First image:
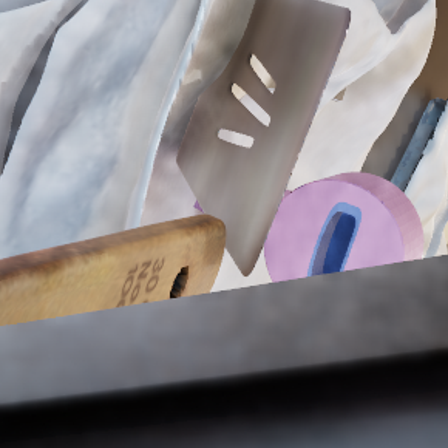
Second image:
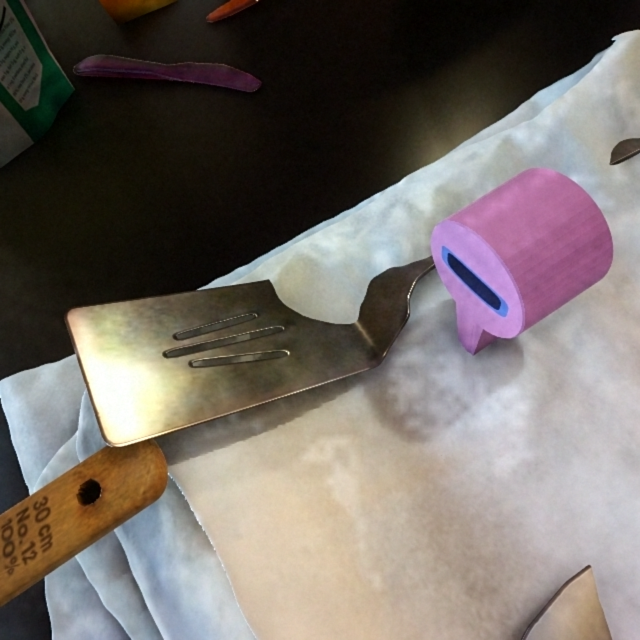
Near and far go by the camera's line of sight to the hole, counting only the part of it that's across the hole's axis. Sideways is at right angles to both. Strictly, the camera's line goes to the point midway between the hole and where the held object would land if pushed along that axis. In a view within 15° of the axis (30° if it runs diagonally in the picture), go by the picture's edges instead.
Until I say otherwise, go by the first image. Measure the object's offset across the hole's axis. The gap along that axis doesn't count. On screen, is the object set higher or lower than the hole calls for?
higher
